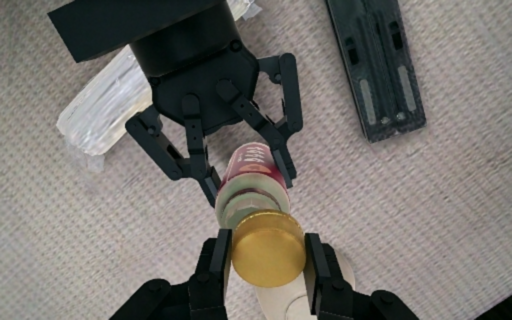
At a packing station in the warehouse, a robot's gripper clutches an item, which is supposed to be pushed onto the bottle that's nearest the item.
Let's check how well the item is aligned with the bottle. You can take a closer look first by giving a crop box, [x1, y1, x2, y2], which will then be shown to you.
[170, 150, 340, 320]
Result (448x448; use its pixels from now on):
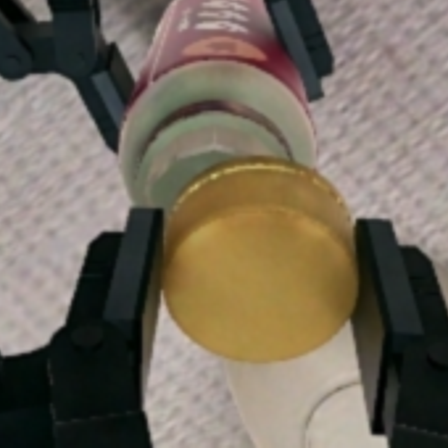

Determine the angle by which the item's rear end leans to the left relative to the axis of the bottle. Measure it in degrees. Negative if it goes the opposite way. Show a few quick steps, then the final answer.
Leading end at (259, 234)
10 mm back along its center line: (259, 265)
If it were straight, that would be at (260, 256)
The difference has a component of 1.0 px to the left
At about 4.92 px/mm, that's 1.0 / 4.92 = 0.2 mm
Its rear end leans asin(0.2 / 10) = 1° that way, so its leading end points to the right
Answer: 1

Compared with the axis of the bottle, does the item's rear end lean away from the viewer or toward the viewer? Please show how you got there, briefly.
If it were straight, the item would be seen about 26° from end-on
It's seen about 38° from end-on
Its rear end leans 38 - 26 = 12° away from the viewer, so its leading end points toward the viewer
Answer: Away

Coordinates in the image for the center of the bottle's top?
(214, 217)

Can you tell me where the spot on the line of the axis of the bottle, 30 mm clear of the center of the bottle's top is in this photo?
(211, 286)

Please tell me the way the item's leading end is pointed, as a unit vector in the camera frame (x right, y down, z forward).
[0.03, -0.42, 0.91]

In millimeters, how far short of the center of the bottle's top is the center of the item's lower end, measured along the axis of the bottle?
8.5 mm

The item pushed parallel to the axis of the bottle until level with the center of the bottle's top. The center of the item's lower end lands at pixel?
(258, 216)
